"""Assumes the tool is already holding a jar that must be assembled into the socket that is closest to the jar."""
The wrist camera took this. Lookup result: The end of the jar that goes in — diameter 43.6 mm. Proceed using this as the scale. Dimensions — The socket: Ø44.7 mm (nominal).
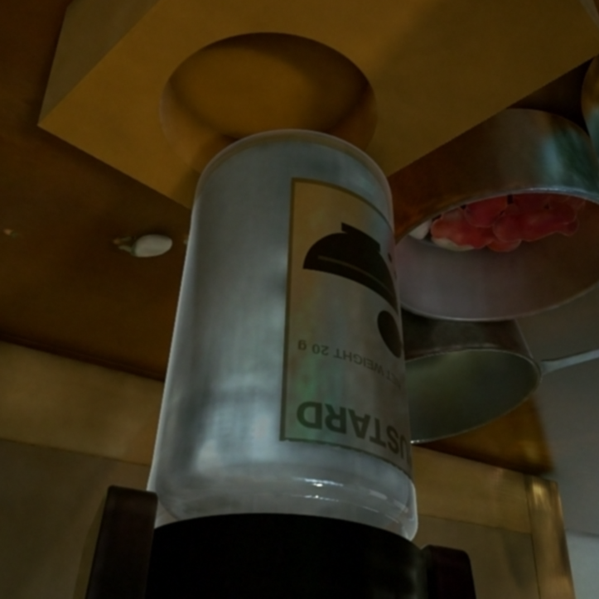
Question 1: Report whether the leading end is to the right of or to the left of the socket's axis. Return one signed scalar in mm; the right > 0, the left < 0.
+5.1

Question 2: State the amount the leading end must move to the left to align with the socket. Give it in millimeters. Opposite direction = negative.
+5.1

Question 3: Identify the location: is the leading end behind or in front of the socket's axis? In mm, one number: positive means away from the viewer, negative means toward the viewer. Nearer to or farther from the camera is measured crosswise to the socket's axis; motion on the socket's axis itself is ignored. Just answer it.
+18.1

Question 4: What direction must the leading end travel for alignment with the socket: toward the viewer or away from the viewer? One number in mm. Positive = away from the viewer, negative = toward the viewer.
-18.1

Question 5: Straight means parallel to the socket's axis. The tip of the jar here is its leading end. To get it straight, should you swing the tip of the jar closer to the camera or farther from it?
closer

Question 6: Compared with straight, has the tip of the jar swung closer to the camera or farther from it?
farther

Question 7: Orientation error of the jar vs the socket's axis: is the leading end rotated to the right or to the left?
right

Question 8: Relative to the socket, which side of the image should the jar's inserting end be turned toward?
Left

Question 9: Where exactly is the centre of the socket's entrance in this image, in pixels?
(269, 122)

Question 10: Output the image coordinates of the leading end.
(293, 200)

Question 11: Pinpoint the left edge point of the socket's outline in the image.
(160, 123)

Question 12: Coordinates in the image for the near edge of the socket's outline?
(266, 32)

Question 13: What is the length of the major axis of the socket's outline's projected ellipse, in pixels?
218 px

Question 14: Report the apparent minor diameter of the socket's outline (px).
159 px

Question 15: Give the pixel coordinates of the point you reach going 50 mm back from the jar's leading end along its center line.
(285, 400)

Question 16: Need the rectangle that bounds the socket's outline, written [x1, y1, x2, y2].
[160, 32, 377, 191]

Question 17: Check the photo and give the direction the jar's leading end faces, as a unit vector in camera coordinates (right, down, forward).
[0.03, -0.80, 0.60]

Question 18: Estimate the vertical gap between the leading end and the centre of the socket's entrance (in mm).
6.0 mm

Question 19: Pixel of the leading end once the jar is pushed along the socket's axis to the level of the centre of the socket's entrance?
(293, 179)

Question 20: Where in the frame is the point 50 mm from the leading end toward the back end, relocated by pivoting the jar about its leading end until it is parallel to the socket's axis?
(298, 411)

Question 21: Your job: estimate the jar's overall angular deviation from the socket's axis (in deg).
6°
